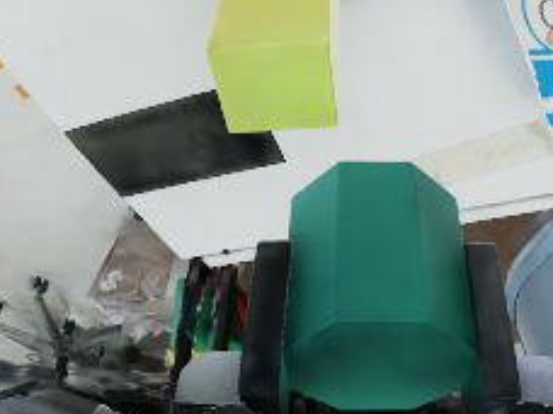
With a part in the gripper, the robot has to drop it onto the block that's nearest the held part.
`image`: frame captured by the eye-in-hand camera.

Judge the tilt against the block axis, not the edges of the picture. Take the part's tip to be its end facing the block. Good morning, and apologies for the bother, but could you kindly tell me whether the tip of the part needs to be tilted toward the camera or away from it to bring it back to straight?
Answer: Toward
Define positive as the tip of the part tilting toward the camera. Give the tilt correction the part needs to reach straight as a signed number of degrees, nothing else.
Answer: 5
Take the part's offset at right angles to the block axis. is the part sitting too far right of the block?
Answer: yes
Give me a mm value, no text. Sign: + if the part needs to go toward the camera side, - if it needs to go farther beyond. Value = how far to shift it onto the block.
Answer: 11.2
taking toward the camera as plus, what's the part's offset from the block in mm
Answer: -11.2 mm
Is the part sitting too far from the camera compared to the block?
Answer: Yes
